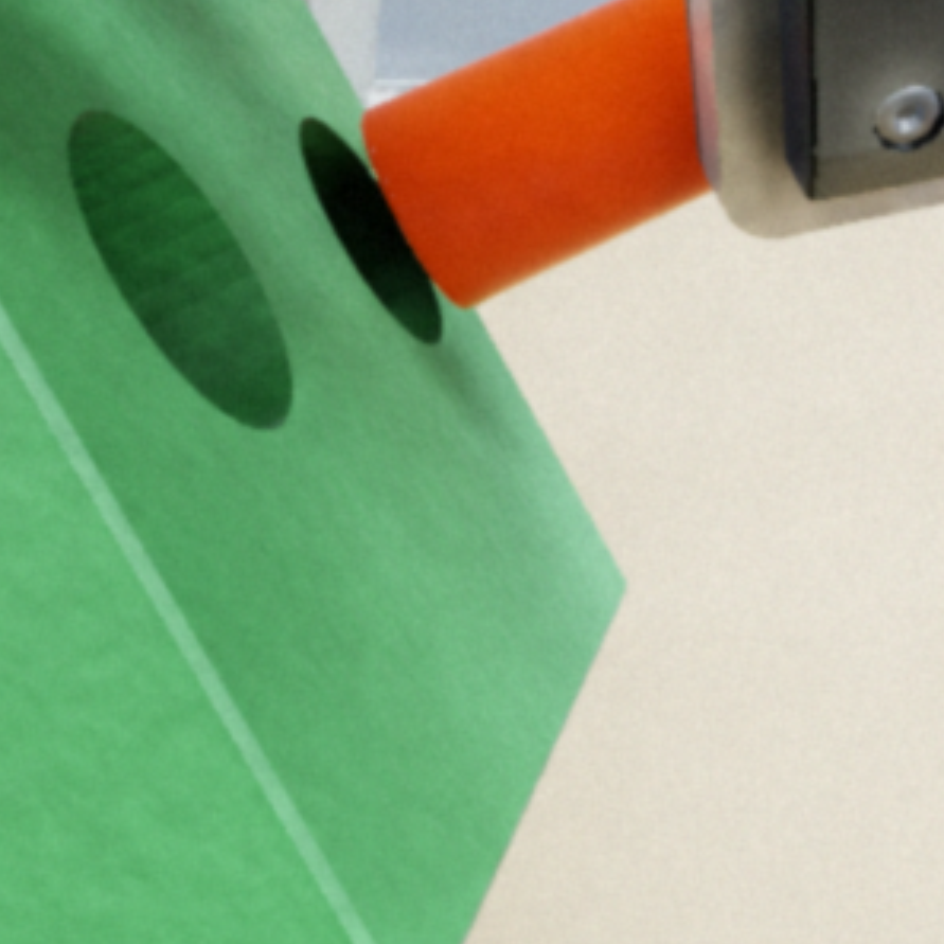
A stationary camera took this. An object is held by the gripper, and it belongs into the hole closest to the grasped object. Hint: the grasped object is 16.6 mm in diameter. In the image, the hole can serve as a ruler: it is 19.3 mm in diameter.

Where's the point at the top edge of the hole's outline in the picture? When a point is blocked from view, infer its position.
(307, 116)
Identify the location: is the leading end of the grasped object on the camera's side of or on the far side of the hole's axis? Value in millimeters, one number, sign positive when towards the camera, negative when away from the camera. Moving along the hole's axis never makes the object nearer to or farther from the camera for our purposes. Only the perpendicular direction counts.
0
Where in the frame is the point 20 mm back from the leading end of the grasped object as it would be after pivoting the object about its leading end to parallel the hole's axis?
(649, 90)
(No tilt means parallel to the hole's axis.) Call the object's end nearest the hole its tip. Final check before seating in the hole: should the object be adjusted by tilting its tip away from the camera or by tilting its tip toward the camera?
It should be adjusted by tilting its tip 3° away from the camera.
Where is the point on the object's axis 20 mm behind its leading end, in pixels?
(655, 100)
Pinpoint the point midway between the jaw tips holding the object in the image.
(796, 99)
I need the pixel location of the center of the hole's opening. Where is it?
(373, 231)
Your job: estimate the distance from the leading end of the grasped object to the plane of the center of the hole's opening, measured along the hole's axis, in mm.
3 mm
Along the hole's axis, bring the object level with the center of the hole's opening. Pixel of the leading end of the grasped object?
(374, 232)
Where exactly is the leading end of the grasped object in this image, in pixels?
(412, 212)
